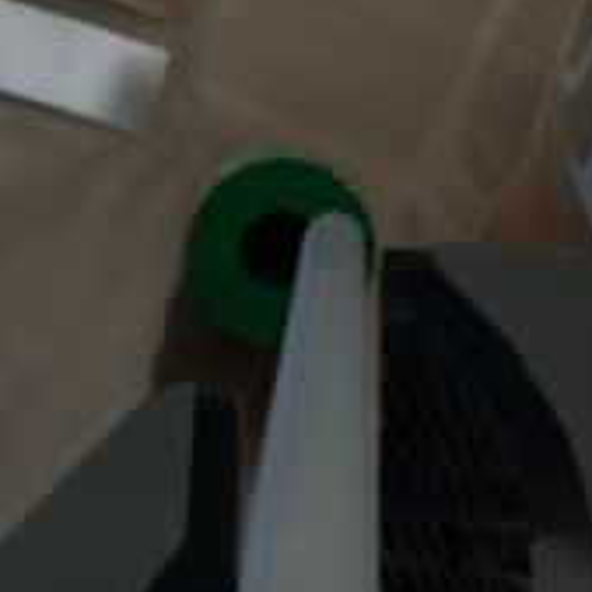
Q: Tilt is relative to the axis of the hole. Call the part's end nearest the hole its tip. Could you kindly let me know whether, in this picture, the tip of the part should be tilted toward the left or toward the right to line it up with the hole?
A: The tip should be tilted toward the left.

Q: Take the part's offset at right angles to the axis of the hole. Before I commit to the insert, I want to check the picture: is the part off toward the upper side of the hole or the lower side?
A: It's off toward the upper side in the picture.

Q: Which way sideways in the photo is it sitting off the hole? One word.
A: right

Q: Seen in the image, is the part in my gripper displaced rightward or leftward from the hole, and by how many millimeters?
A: Rightward, 6.5 mm
